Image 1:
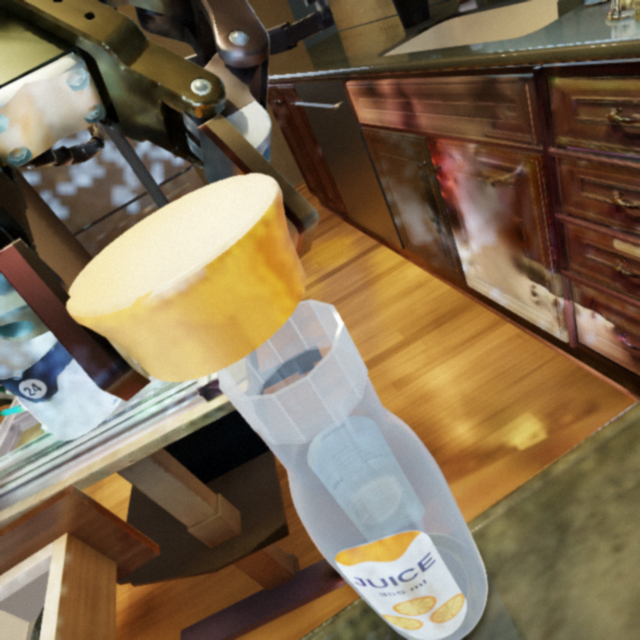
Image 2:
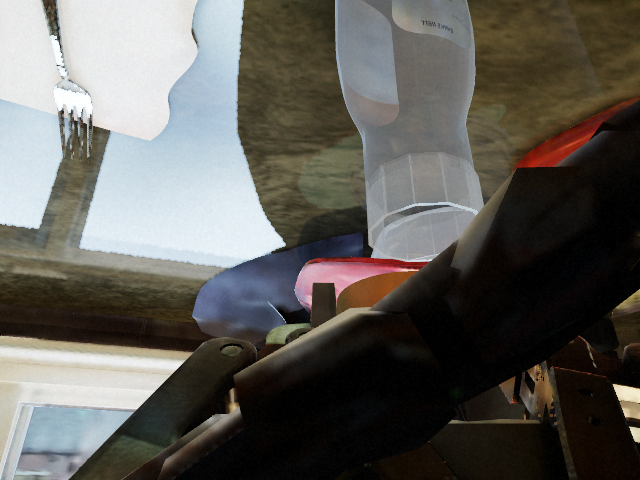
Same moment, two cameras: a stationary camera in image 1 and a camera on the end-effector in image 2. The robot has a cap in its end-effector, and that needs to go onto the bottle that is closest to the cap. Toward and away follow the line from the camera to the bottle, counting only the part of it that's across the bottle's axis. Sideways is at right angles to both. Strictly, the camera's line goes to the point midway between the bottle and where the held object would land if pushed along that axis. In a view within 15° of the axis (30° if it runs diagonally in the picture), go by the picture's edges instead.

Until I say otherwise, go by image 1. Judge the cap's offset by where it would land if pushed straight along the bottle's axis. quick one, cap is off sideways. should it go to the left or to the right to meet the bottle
to the right
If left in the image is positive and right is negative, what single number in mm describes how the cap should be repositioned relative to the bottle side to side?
-7 mm
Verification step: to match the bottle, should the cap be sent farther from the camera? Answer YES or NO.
YES
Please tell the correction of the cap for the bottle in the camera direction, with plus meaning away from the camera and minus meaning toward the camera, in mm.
+8 mm
